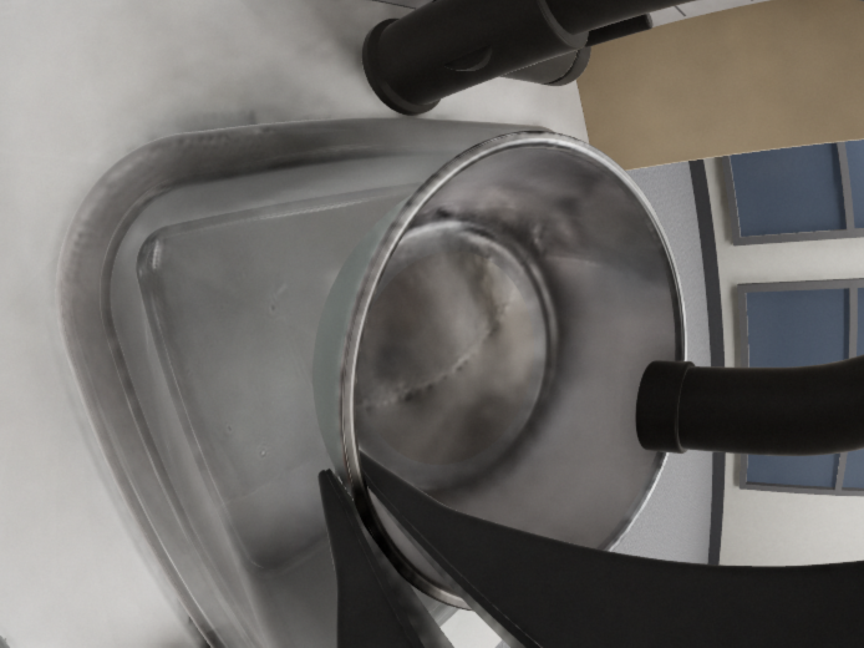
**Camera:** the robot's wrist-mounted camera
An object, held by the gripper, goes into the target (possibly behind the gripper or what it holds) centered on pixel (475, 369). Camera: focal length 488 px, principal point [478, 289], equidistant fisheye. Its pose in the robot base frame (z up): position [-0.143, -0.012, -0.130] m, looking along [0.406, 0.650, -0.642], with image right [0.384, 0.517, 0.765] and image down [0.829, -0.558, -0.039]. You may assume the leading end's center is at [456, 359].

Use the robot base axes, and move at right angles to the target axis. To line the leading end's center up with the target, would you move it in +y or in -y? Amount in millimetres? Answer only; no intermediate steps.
+y, 15.5 mm
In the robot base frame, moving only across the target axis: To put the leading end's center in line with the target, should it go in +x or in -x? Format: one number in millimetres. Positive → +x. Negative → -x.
18.6
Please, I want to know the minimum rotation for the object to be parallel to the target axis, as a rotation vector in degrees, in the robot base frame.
[-10, 4, 0]
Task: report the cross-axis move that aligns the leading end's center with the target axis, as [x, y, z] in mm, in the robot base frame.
[18.6, 15.5, 0.0]
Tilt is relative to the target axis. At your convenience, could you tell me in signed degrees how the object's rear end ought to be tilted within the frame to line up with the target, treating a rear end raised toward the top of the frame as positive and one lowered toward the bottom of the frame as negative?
+4°
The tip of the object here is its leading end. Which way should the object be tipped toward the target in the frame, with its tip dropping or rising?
dropping
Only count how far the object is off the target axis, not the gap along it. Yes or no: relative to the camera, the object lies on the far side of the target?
No
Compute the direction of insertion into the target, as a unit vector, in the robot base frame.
[0.00, 0.00, -1.00]
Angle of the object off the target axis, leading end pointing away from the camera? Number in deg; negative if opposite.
10
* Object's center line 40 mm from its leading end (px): [552, 377]
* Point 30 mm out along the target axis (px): [545, 375]
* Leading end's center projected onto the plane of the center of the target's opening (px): [428, 357]
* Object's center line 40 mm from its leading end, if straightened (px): [569, 367]
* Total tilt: 11°
